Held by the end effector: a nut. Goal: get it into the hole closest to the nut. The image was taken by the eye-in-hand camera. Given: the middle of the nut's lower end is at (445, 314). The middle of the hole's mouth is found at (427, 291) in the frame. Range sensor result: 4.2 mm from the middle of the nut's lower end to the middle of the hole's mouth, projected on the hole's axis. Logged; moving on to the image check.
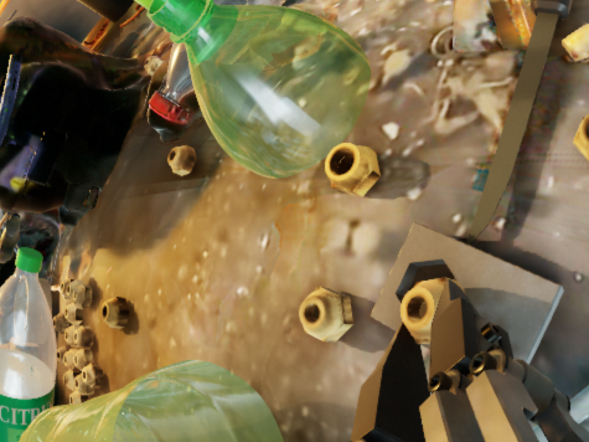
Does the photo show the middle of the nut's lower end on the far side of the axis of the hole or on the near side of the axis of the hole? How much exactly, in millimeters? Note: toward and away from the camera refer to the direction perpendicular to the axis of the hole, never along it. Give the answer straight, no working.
11.0 mm to the near side

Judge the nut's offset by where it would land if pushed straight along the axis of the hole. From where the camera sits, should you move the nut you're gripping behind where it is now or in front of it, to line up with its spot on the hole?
Behind

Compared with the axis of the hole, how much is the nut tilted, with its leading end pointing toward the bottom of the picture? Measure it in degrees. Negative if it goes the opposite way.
1.2

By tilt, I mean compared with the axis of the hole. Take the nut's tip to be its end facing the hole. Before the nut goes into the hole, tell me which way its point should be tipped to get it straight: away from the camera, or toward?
Away

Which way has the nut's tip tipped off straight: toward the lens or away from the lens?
Toward the lens, by 17.8°.

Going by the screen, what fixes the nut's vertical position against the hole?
Bring it higher

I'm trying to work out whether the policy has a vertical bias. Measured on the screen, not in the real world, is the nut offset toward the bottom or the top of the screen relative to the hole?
Bottom
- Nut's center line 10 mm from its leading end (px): (430, 311)
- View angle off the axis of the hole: 20.9°
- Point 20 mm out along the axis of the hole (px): (408, 286)
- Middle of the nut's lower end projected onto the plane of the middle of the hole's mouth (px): (449, 314)
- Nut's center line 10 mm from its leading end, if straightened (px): (437, 313)
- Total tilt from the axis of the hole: 17.9°
